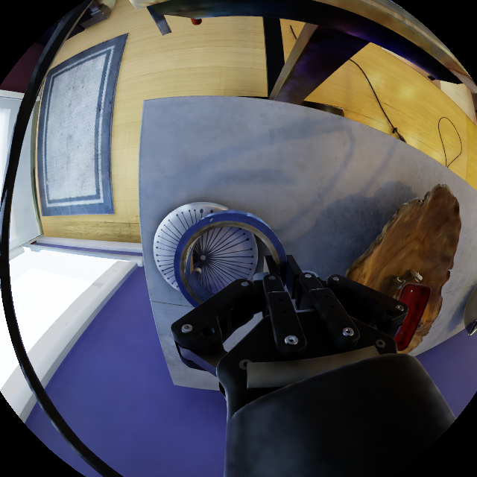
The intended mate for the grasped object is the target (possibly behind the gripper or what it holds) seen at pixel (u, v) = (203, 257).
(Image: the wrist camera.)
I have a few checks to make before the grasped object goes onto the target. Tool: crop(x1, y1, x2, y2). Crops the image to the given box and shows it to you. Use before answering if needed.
crop(90, 130, 360, 400)
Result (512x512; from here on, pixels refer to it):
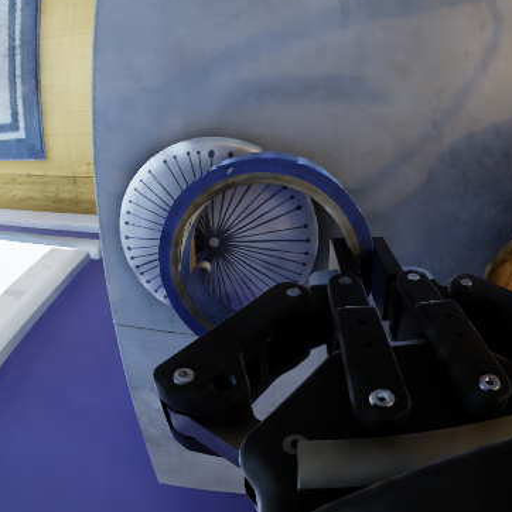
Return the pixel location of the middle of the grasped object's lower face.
[267, 250]
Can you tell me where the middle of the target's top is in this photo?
[214, 242]
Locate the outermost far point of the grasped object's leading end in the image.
[248, 330]
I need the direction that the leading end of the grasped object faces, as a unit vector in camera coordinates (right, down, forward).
[0.00, -0.24, 0.97]
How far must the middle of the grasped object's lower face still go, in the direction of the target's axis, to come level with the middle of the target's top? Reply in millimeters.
6.9 mm
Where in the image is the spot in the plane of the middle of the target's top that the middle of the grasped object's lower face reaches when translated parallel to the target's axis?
[267, 243]
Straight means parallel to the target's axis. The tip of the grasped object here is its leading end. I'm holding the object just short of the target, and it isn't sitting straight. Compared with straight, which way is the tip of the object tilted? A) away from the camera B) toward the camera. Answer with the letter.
A
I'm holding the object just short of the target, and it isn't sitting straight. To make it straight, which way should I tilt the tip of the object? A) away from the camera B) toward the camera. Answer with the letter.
B
